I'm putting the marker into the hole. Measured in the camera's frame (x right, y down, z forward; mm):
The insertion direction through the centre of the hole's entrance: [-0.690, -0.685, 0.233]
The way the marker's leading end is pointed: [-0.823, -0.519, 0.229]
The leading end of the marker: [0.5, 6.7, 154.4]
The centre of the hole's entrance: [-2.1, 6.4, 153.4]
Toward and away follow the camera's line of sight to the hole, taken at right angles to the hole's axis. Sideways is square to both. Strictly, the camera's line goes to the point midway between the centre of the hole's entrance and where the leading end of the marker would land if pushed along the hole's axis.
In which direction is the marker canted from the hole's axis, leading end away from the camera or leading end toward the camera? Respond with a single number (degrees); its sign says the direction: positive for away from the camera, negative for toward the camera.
0
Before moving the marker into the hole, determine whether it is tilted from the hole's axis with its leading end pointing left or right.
Left
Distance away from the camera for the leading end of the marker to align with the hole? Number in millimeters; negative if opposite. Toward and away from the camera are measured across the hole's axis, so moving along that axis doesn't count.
-1.4
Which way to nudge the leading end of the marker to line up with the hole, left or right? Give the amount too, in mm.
1.7 mm left
